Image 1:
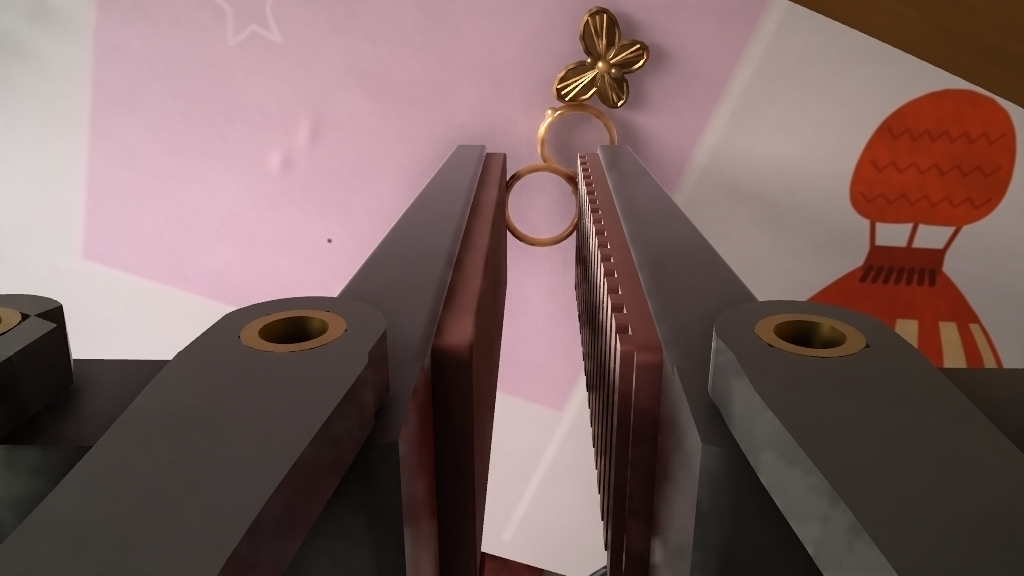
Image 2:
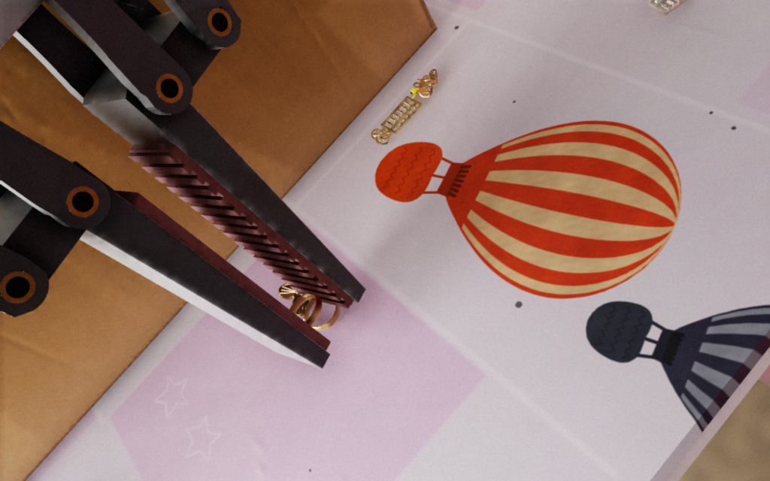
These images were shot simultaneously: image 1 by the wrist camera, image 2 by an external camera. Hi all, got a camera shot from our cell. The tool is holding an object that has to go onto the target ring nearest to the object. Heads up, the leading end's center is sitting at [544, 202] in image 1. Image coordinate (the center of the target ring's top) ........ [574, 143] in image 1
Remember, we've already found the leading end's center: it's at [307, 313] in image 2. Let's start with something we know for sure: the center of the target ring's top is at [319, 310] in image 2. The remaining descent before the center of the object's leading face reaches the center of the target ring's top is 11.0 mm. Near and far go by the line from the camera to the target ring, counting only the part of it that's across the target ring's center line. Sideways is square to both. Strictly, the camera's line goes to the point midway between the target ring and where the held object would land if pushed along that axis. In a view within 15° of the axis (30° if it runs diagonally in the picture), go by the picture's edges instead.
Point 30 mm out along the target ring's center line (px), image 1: [570, 236]
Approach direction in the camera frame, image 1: [0.08, -0.54, 0.84]
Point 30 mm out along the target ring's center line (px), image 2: [266, 267]
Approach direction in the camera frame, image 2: [0.42, 0.48, 0.77]
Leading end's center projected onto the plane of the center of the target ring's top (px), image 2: [325, 327]
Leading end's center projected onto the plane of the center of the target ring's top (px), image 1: [547, 172]

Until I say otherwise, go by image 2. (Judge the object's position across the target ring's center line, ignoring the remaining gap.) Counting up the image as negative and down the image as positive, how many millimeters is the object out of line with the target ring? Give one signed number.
+2.8 mm

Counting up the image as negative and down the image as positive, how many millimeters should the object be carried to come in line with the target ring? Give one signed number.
-2.8 mm

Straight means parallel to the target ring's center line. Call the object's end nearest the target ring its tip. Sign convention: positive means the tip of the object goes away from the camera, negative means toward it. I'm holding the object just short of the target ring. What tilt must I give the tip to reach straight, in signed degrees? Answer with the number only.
16

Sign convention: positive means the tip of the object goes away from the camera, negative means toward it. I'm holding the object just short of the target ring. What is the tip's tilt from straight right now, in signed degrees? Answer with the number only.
-16

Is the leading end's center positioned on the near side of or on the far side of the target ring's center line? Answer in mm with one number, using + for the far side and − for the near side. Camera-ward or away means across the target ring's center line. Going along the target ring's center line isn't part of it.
-6.0

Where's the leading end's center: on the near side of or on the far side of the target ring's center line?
Near side

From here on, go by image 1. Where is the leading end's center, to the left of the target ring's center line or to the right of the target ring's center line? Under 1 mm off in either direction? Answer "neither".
Left

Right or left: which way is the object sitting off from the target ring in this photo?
left

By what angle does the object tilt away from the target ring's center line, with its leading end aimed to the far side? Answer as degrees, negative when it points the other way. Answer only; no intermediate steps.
16

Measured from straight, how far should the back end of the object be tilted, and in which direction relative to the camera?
16°, away from the camera

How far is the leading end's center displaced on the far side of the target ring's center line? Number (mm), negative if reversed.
5.3
